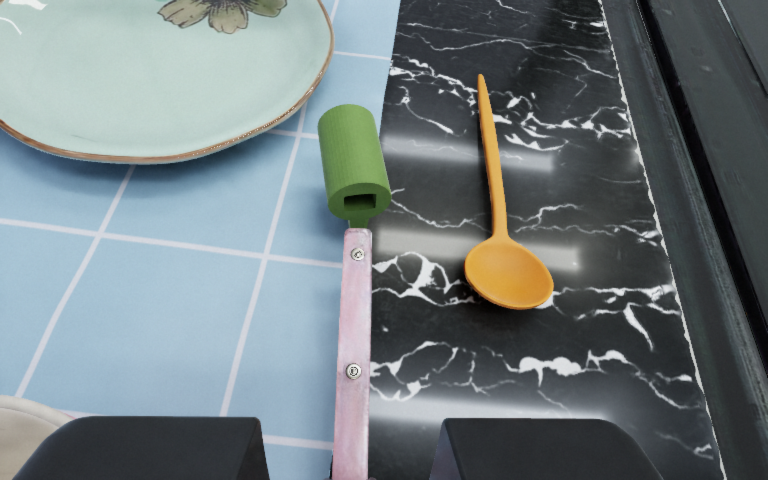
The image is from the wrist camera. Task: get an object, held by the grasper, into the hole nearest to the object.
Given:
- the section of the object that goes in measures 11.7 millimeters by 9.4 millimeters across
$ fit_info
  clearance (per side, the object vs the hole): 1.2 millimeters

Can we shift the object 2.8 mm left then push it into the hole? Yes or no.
No. That move goes the wrong way. Swing the object's rear end 10 degrees right and 2 degrees to the near side, pivoting on its leading end. Move the object 2.8 mm right. Then guide it straight in.
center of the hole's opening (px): (360, 202)
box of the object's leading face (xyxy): [345, 226, 371, 237]
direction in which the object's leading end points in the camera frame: [0.00, -0.88, 0.47]
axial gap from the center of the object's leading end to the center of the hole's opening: 15.1 mm
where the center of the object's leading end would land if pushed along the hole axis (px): (353, 203)
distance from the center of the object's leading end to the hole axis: 2.9 mm
